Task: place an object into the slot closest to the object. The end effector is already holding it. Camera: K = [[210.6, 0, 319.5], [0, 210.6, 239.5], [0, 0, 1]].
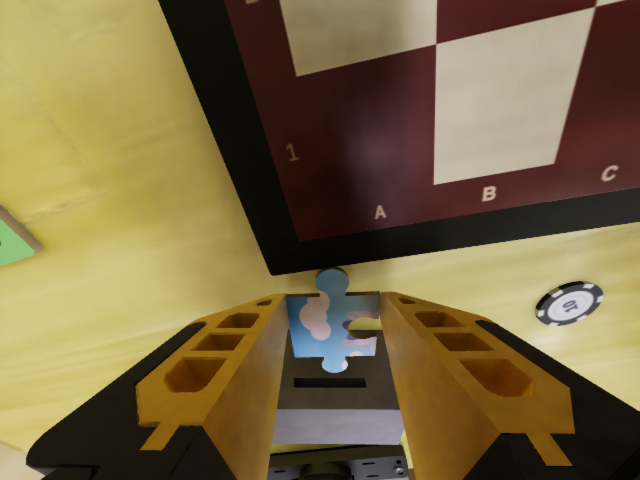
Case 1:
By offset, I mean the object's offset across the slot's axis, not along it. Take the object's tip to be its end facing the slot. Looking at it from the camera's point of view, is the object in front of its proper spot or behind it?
front

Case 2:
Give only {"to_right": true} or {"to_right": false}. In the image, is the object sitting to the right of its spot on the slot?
{"to_right": true}

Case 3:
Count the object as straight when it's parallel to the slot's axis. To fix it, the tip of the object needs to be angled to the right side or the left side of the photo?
It needs to be angled to the left side.
